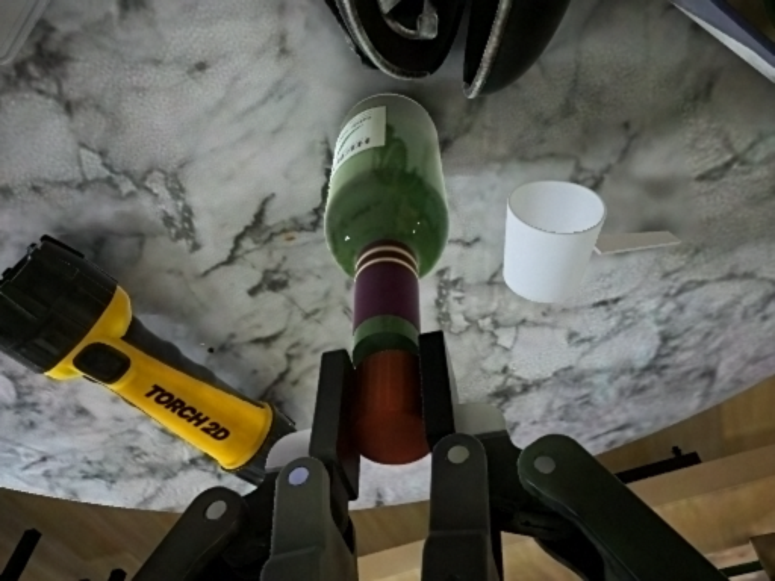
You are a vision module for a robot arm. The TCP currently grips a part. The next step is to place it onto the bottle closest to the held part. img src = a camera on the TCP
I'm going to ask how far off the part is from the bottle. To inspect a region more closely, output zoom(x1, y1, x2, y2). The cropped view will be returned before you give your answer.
zoom(300, 310, 470, 480)
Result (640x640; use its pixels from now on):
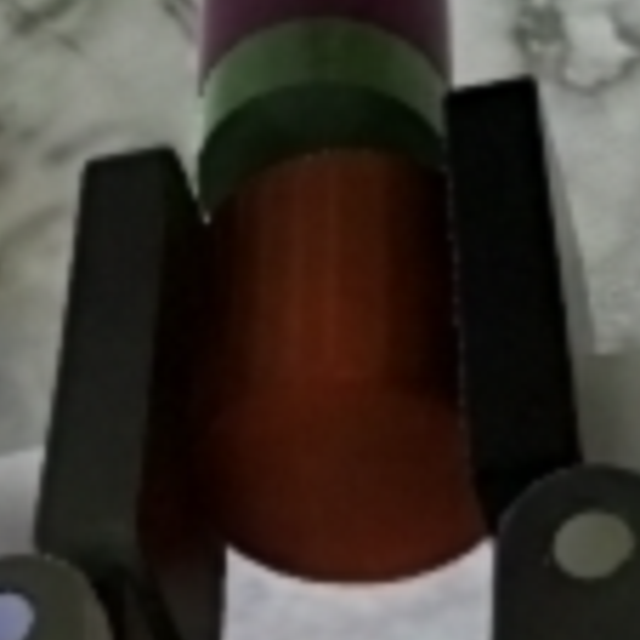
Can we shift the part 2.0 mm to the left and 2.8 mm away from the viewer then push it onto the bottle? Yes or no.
No. That move goes the wrong way. Move the part 2.0 mm to the left and 2.8 mm toward the viewer. Then push it straight on.
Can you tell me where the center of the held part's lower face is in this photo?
(350, 261)
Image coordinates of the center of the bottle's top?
(324, 181)
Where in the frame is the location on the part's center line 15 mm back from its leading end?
(352, 412)
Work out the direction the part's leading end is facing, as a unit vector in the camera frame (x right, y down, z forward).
[0.00, -0.61, 0.80]
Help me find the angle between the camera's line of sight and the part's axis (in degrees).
46
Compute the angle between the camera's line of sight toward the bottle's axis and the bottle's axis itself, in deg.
43
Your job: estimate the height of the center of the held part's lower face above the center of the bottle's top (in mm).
6.0
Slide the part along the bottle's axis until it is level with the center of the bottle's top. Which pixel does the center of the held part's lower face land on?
(350, 207)
